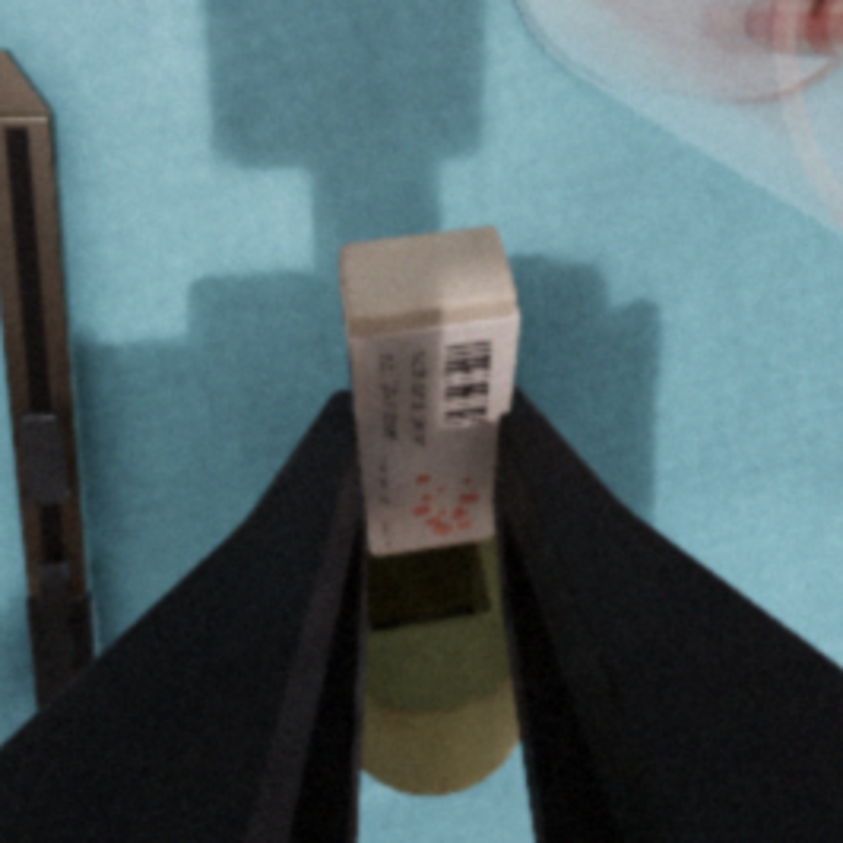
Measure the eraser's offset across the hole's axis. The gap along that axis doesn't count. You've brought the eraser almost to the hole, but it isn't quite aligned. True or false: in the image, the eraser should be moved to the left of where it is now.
True

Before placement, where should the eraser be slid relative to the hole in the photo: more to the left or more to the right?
It should be slid more to the left.

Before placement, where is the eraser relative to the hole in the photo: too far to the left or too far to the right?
It's too far to the right.

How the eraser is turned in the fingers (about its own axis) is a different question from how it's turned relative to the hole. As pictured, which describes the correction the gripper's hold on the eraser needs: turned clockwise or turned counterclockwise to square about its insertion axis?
It needs to be turned clockwise.

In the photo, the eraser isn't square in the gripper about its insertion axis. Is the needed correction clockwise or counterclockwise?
Clockwise

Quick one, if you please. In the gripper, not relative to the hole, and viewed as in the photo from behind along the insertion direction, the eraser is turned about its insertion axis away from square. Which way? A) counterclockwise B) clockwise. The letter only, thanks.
A

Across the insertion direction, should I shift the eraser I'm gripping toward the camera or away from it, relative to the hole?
I should shift it away from the camera.
